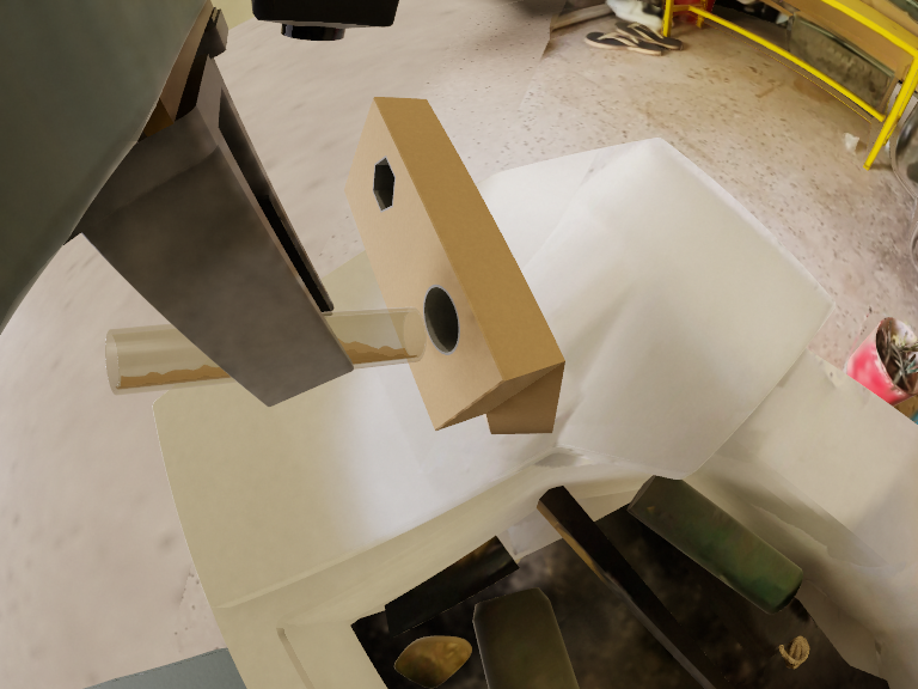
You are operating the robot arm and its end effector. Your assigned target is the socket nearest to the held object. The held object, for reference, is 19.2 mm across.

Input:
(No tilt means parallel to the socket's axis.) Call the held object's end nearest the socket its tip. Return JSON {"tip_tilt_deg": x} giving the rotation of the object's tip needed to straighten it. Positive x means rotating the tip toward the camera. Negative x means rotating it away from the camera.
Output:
{"tip_tilt_deg": 2}
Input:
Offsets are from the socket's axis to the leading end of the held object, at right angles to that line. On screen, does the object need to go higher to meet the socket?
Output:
Yes
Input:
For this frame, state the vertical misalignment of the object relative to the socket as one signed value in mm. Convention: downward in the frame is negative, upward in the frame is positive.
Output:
-3 mm
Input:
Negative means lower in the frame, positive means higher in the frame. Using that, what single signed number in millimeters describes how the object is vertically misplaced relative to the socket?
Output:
-3 mm
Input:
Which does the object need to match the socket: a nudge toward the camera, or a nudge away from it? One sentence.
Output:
It needs a nudge toward the camera.
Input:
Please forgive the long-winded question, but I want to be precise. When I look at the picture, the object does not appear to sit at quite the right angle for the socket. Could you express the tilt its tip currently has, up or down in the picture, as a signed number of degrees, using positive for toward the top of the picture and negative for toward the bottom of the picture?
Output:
-7°
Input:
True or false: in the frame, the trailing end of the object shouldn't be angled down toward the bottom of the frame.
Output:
False
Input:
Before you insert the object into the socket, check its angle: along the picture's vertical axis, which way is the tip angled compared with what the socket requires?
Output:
Down
